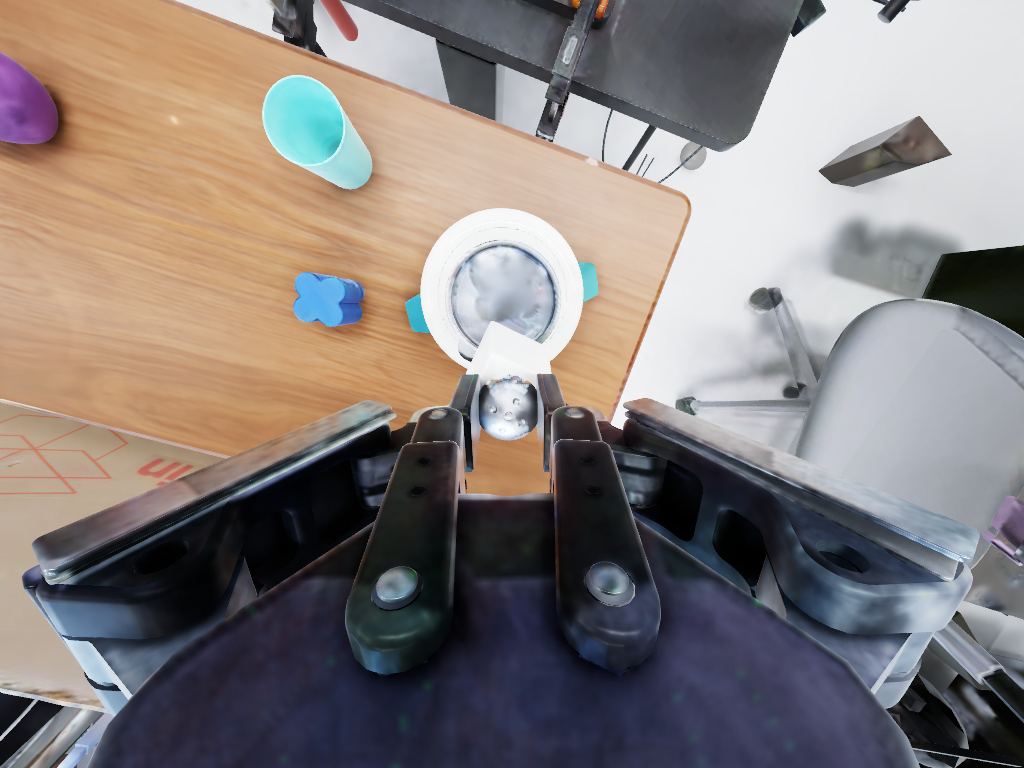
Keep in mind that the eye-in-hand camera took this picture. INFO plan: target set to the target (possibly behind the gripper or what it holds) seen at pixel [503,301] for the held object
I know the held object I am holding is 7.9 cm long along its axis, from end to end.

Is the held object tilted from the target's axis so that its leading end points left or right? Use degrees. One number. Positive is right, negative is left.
1
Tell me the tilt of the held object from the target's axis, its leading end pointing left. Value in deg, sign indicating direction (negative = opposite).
-1
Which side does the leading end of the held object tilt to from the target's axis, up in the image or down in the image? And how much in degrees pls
7 degrees up
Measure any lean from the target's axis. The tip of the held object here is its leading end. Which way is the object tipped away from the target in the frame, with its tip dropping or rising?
rising
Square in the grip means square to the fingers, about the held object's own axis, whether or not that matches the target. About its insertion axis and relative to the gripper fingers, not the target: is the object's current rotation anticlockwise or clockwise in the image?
clockwise
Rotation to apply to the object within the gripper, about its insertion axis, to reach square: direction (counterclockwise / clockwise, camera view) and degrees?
counterclockwise, 26°
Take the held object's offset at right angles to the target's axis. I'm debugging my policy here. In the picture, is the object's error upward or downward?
Downward
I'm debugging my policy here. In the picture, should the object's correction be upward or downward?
Upward
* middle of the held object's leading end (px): (506, 360)
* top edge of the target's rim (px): (503, 246)
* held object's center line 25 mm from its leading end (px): (506, 374)
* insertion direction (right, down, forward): [-0.04, -0.22, 0.97]
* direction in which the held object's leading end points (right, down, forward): [-0.02, -0.33, 0.94]
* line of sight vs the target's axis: 1 degree
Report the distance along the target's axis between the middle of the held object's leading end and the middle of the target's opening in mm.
Can't tell exactly when looking along the axis: probably 0 to 8 mm. A side view would help.
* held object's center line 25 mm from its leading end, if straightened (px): (507, 368)
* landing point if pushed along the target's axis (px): (506, 360)
